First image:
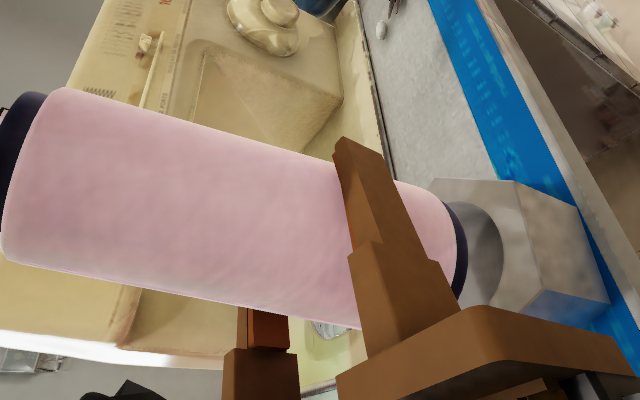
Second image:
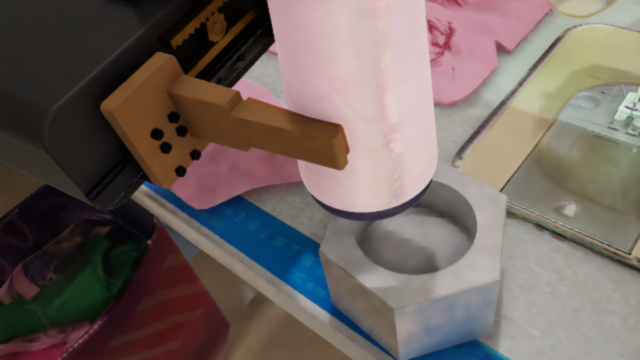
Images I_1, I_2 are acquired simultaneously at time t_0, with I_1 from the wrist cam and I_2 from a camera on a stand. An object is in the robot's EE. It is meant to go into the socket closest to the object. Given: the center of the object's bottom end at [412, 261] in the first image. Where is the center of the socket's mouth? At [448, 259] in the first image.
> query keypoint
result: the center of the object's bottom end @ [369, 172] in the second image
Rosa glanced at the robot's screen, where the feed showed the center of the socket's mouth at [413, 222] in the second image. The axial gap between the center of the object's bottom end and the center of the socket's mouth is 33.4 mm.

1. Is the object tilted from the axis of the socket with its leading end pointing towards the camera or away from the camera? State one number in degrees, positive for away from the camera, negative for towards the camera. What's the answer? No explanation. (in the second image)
+1
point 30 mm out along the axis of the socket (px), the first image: [394, 246]
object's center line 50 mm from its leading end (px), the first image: [283, 231]
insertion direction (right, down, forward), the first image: [0.85, 0.24, 0.46]
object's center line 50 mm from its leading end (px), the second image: [353, 60]
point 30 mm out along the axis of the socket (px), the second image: [411, 173]
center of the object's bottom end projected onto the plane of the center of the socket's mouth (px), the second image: [376, 227]
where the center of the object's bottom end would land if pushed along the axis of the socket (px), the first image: [476, 276]
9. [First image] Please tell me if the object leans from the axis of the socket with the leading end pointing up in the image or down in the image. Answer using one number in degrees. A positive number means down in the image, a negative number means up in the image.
+1
